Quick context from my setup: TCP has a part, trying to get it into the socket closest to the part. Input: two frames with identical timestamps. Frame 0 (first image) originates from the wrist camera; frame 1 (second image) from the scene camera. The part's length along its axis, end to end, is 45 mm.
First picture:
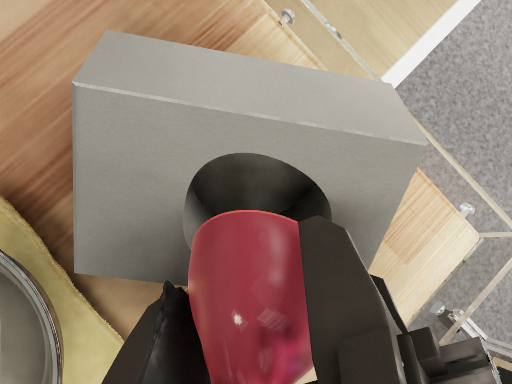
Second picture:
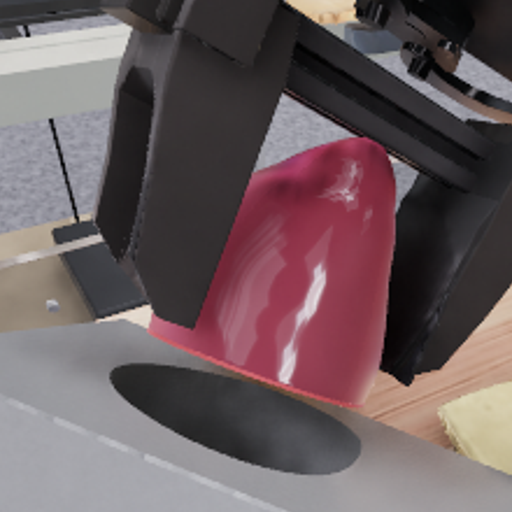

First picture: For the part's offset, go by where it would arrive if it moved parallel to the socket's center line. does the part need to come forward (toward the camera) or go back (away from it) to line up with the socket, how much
forward, 10.2 mm
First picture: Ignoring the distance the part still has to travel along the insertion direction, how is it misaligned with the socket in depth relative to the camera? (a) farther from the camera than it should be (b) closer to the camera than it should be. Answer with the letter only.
a
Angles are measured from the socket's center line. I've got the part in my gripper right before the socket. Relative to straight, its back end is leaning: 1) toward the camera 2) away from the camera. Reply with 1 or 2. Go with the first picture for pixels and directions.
2
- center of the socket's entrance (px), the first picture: (253, 218)
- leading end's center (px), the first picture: (255, 258)
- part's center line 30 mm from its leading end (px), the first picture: (258, 355)
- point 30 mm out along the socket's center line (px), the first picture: (257, 297)
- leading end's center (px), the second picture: (264, 371)
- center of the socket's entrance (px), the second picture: (246, 415)
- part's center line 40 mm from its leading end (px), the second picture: (340, 162)
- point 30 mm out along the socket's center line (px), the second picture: (304, 247)
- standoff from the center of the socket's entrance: 5.8 mm
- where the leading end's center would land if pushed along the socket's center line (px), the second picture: (253, 401)
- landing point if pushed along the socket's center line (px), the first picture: (254, 245)
